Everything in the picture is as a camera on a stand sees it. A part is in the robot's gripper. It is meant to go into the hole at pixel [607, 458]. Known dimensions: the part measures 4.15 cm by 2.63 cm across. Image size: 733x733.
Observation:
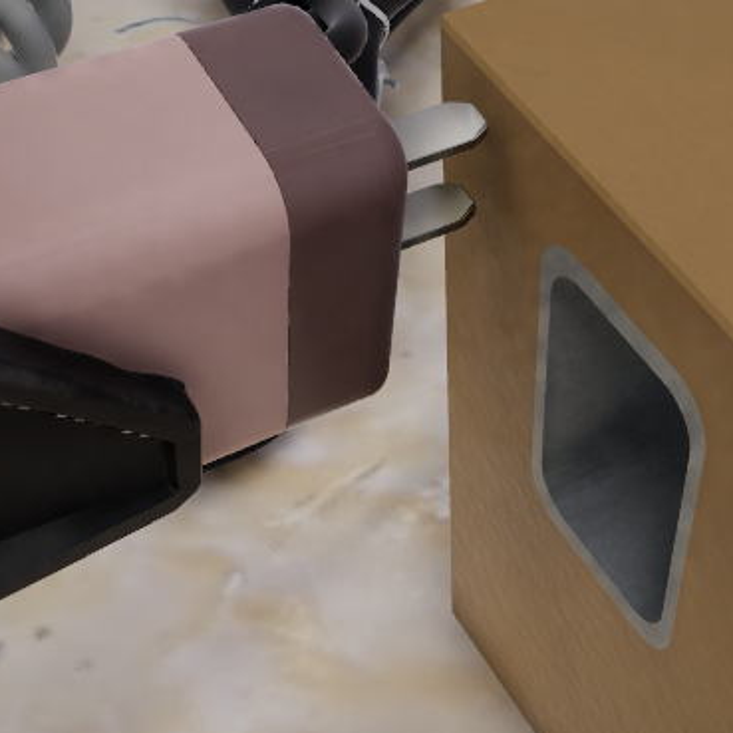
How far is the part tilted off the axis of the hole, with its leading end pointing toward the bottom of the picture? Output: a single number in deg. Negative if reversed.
1
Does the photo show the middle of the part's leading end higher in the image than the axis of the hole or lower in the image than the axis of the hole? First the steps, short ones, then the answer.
Leading end at x=474, y=159, hole at x=607, y=458
Gap along the axis ≈ 1.9 mm
Pushed straight in, it lands at x=489, y=153
Its miss has a component of 326.5 px toward the top of the picture
Scale that way ≈ 8.81 px/mm
Offset = 326.5 / 8.81 = 37.1 mm
So: higher
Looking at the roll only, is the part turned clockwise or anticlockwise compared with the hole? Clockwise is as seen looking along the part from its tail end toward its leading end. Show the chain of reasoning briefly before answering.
Across its leading end, its midline runs from x=462, y=143 to x=487, y=175
Matched to the hole, that would run from x=462, y=145 to x=487, y=173
So it's rolled about 7° clockwise
So: clockwise
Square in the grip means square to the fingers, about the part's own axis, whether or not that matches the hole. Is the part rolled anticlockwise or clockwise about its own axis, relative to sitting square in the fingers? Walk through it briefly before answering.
Across its leading end, its midline runs from x=462, y=143 to x=487, y=175
Square in the fingers, that would run from x=462, y=145 to x=487, y=173
So it's rolled about 5° clockwise
So: clockwise
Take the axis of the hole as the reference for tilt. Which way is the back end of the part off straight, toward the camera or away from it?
Toward the camera, by 3°.
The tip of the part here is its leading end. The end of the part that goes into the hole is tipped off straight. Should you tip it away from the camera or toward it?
toward
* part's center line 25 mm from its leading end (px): x=271, y=231
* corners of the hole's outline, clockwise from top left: x=552, y=256, x=695, y=419, x=657, y=640, x=540, y=488
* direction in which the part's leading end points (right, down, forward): [0.83, -0.37, 0.41]
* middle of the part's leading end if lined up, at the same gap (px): x=594, y=464
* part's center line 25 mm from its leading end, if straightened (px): x=270, y=237
